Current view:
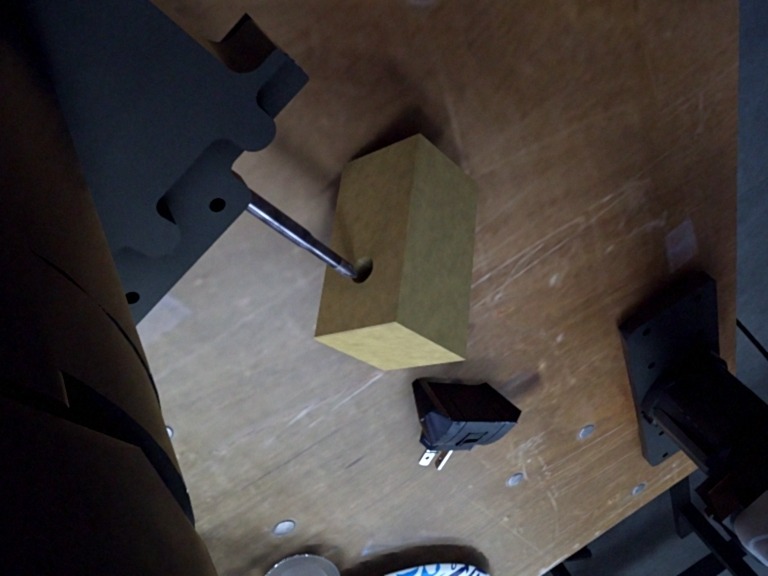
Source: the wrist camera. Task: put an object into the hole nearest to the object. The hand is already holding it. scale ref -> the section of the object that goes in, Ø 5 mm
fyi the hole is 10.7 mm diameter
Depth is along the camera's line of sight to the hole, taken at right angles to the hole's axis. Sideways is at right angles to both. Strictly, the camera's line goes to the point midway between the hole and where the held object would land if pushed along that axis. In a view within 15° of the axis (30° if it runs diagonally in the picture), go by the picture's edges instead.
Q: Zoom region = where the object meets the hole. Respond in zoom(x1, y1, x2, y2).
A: zoom(260, 200, 380, 320)
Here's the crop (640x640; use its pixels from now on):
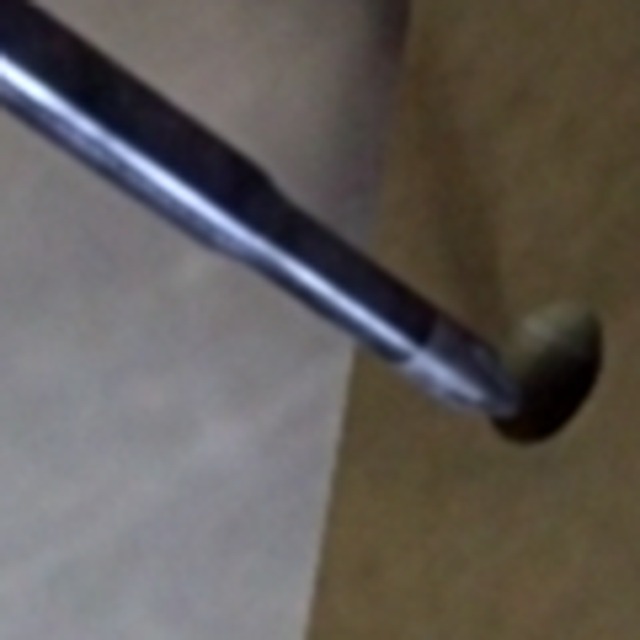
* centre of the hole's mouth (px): [544, 372]
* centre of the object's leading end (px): [512, 405]
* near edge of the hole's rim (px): [589, 398]
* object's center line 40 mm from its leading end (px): [93, 109]
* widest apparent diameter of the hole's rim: 158 px
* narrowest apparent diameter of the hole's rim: 100 px
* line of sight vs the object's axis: 50°
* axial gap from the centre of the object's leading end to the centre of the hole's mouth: 0.8 mm
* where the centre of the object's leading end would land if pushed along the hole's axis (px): [520, 410]
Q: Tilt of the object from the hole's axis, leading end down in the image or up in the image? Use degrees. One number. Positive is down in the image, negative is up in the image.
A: 4
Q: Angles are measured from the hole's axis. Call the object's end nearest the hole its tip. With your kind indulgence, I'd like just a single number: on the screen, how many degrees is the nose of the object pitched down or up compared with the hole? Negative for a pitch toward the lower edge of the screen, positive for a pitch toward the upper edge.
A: -4°
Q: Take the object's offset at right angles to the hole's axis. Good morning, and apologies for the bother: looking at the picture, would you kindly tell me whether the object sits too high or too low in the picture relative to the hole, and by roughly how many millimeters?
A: Too low, by 3.0 mm
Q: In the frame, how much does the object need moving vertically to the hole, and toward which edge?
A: 3.0 mm, toward the top edge
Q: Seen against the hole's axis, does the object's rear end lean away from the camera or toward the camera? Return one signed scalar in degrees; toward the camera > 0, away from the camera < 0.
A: 1
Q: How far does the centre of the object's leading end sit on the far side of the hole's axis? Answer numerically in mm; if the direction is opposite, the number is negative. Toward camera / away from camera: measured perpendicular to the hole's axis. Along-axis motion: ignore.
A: 0.2
